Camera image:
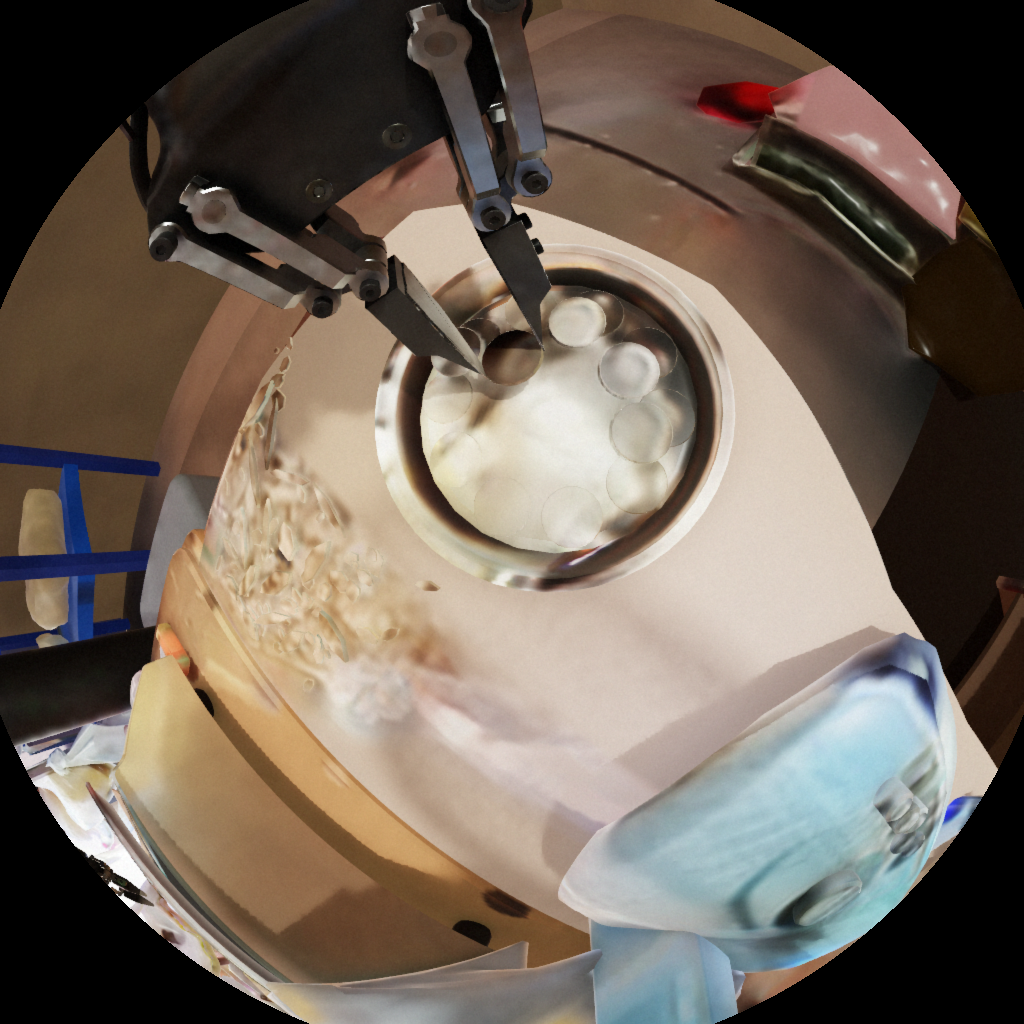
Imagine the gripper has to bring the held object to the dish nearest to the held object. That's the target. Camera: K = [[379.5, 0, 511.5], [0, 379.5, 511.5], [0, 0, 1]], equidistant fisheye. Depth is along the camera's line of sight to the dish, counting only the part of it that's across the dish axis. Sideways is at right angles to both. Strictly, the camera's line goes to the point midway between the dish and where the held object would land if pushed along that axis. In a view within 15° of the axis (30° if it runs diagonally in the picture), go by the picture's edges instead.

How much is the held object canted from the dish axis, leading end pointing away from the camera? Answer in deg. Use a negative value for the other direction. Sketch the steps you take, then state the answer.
Leading end at (512, 358)
10 mm back along its center line: (503, 345)
If it were straight, that would be at (506, 347)
The difference has a component of 3.4 px away from the camera
At about 2.34 px/mm, that's 3.4 / 2.34 = 1.5 mm
Its top leans asin(1.5 / 10) = 9° that way, so its leading end points toward the camera
Answer: -9
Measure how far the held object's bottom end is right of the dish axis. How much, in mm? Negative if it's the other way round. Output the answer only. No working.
-2.5
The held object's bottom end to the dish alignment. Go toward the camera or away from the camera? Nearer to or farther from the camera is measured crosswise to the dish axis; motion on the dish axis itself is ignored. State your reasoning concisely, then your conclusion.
Leading end at (512, 358), dish at (541, 394)
Gap along the axis ≈ 3.5 mm
Pushed straight in, it lands at (514, 361)
Its miss has a component of 42.0 px away from the camera
Scale that way ≈ 2.34 px/mm
Offset = 42.0 / 2.34 = 17.9 mm
Answer: Toward
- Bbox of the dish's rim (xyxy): [384, 252, 721, 577]
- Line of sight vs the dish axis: 20 degrees
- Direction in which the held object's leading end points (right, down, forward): [0.33, 0.12, 0.94]
